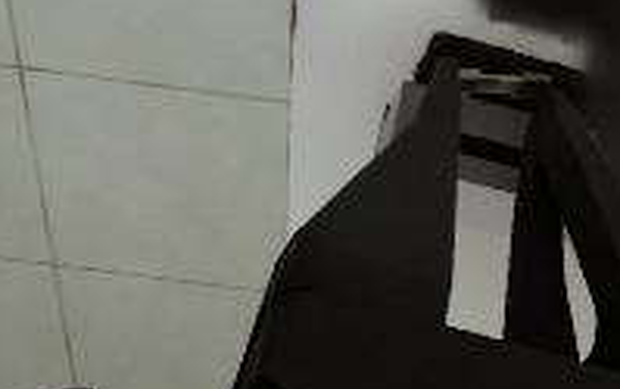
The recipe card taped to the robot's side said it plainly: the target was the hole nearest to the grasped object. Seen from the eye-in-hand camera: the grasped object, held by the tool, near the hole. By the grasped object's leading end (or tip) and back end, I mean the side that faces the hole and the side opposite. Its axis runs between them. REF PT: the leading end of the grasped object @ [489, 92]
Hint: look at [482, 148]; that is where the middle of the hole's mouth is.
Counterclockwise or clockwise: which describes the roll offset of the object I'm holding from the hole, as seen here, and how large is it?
Counterclockwise, 12°.
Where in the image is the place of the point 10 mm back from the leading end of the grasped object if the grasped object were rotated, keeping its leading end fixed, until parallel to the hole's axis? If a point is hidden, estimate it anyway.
[502, 72]
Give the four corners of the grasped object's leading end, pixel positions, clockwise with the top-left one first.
[441, 83], [535, 89], [535, 101], [441, 96]
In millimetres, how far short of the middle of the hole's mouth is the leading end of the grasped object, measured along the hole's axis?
20.8 mm
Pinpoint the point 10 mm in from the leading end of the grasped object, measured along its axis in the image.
[502, 77]
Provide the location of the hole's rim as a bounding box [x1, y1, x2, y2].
[434, 127, 528, 169]
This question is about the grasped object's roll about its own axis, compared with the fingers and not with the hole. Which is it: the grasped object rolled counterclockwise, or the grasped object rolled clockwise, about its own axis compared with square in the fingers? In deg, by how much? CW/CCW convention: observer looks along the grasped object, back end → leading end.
13° counterclockwise
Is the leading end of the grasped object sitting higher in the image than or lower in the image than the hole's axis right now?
higher
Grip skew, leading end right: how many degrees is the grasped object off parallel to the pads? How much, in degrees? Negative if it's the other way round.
-1
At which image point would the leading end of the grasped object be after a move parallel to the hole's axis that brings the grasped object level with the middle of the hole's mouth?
[464, 129]
